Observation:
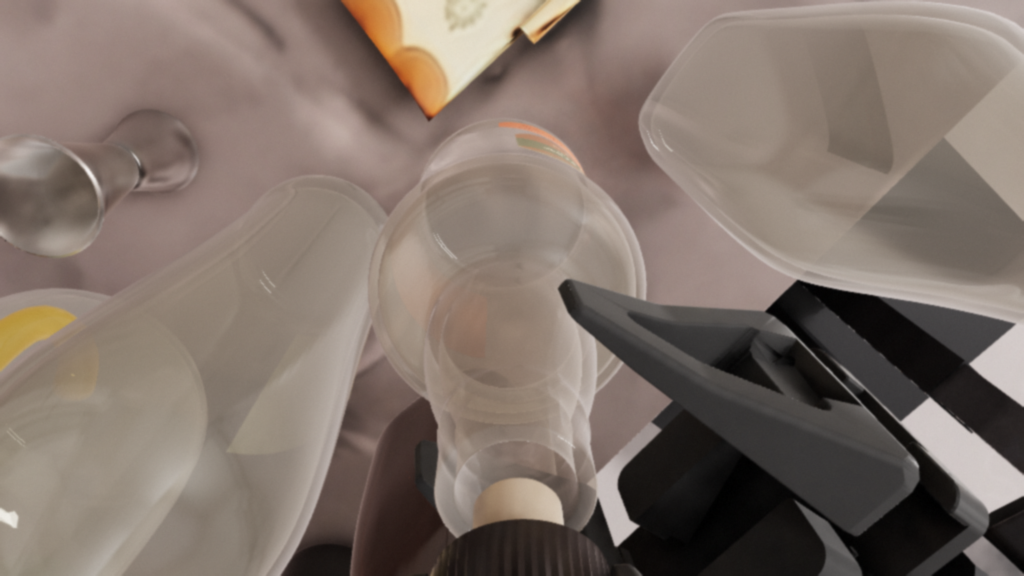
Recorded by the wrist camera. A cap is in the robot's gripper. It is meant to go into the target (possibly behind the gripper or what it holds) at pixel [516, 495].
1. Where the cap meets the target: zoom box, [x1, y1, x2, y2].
[360, 306, 630, 576]
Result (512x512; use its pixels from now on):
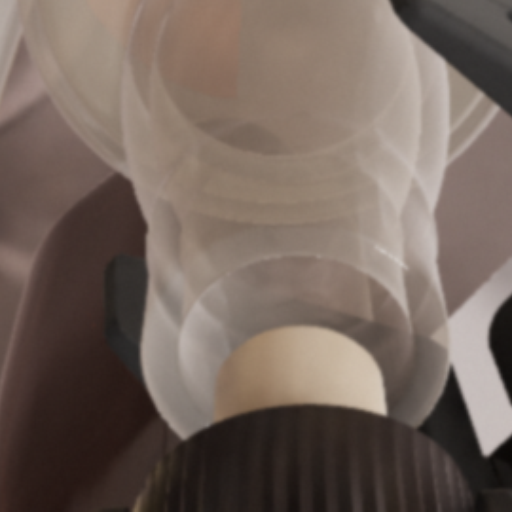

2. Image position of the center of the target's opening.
(296, 360)

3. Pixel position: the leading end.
(298, 381)

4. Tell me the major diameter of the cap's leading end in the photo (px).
167 px

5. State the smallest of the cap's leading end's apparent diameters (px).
119 px

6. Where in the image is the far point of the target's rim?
(301, 454)

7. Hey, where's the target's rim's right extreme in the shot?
(416, 354)

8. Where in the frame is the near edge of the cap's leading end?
(295, 319)

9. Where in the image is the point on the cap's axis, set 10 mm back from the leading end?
(302, 471)

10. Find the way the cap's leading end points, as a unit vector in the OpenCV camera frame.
[-0.03, -0.48, 0.87]

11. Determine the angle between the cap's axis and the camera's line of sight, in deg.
47°

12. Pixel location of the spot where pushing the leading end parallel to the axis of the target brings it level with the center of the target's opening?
(296, 346)

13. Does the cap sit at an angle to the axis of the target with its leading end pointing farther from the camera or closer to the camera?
Closer

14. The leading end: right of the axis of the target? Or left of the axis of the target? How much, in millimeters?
Right, 0.1 mm

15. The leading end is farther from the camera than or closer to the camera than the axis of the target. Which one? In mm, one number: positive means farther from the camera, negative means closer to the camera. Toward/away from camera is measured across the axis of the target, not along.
-1.6

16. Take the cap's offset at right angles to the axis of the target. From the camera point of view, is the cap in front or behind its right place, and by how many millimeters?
In front, 1.6 mm
